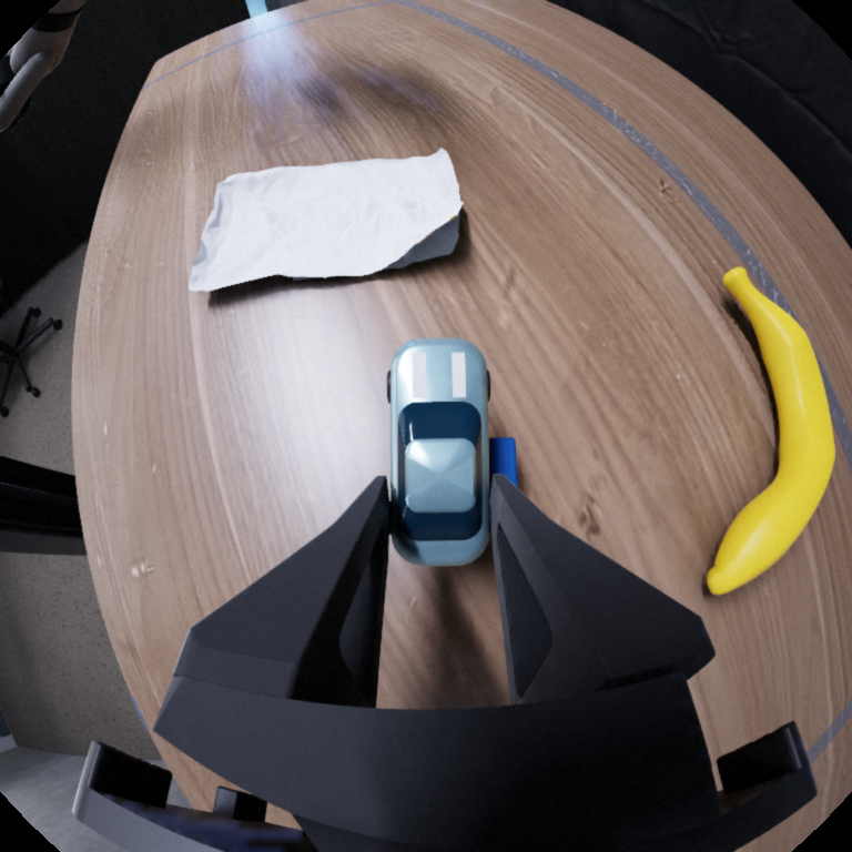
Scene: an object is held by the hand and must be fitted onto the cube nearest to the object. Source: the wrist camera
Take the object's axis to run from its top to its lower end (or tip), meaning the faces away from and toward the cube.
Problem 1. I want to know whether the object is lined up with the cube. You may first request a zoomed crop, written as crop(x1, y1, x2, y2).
crop(300, 250, 610, 560)
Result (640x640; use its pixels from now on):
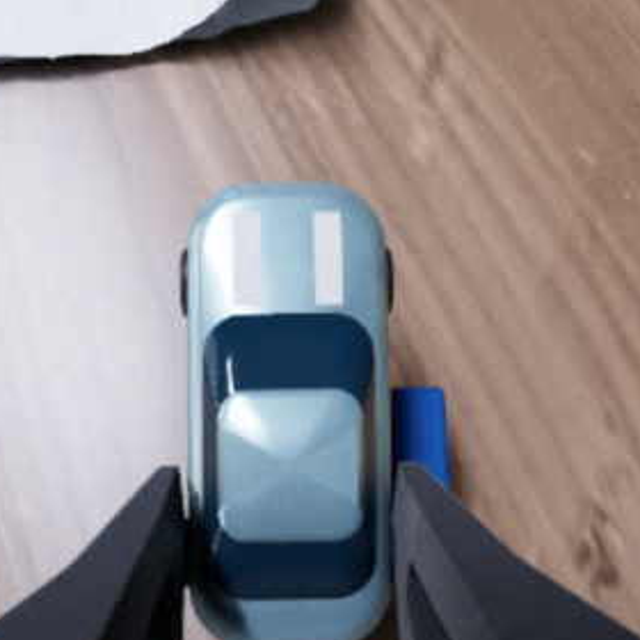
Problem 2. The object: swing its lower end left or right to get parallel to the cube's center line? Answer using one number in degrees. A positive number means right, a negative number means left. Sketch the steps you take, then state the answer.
Lower end at [287, 417]
20 mm back along its center line: [290, 414]
If it were straight, that would be at [288, 388]
The difference has a component of 2.3 px right
At about 7.37 px/mm, that's 2.3 / 7.37 = 0.3 mm
Its top leans asin(0.3 / 20) = 1° that way, so its lower end points left
Answer: 1
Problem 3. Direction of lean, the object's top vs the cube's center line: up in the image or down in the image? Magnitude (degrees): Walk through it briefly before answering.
Lower end at [287, 417]
20 mm back along its center line: [290, 414]
If it were straight, that would be at [288, 388]
The difference has a component of 25.8 px down in the image
At about 7.19 px/mm, that's 25.8 / 7.19 = 3.6 mm
Its top leans asin(3.6 / 20) = 10° that way, so its lower end points up in the image
Answer: Down, 10°
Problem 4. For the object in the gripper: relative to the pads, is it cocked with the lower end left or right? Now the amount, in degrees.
0°
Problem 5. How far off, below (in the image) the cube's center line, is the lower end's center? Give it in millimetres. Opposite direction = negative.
-5.4
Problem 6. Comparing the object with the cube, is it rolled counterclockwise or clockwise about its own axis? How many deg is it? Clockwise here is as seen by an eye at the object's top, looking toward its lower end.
Clockwise, 1°
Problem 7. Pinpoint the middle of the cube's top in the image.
[377, 458]
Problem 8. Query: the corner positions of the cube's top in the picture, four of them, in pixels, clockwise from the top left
[300, 386], [446, 383], [455, 530], [304, 536]
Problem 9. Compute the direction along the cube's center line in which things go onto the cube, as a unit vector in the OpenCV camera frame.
[0.03, 0.26, 0.96]
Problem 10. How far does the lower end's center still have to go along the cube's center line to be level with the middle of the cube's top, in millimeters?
Hard to tell when looking along the axis: probably 8 to 22 mm. A look from the side would settle it.
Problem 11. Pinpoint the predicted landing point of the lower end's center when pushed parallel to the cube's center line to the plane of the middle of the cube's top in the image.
[287, 428]
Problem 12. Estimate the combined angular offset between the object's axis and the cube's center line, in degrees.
10°
